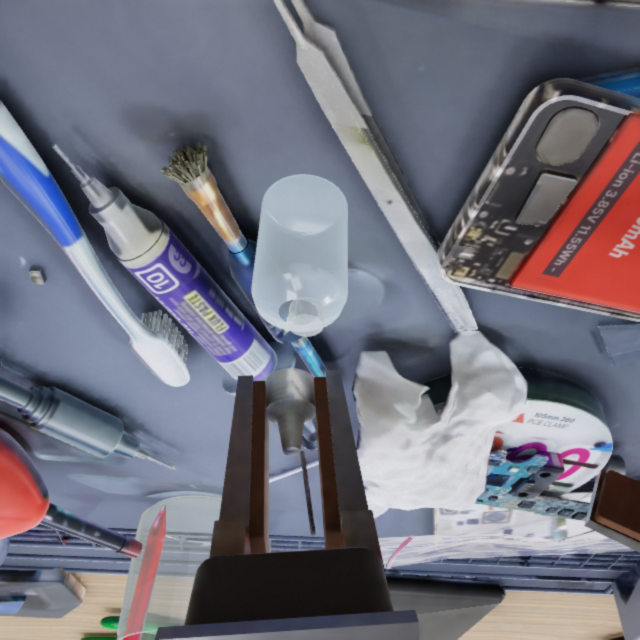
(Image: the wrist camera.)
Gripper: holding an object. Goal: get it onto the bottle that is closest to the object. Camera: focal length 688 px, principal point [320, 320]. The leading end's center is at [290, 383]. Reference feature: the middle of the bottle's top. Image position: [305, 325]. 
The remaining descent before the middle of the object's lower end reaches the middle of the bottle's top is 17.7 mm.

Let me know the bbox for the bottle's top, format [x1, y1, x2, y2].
[288, 314, 323, 336]
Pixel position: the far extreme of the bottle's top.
[305, 336]
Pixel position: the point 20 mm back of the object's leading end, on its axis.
[291, 452]
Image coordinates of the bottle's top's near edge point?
[306, 314]
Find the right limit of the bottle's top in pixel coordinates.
[323, 326]
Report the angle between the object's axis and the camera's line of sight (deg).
55
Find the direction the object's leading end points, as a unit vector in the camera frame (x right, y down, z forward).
[-0.04, -0.76, 0.64]
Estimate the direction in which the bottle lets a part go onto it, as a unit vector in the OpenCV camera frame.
[0.02, -0.77, 0.64]
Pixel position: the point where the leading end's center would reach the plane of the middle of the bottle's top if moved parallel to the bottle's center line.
[293, 329]
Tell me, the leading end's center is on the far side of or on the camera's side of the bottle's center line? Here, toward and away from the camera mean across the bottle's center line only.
far side
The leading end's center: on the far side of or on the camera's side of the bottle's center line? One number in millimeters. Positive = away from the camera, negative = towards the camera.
+1.9
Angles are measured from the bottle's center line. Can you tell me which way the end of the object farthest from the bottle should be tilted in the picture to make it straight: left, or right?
Left
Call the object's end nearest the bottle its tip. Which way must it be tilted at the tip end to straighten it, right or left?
right
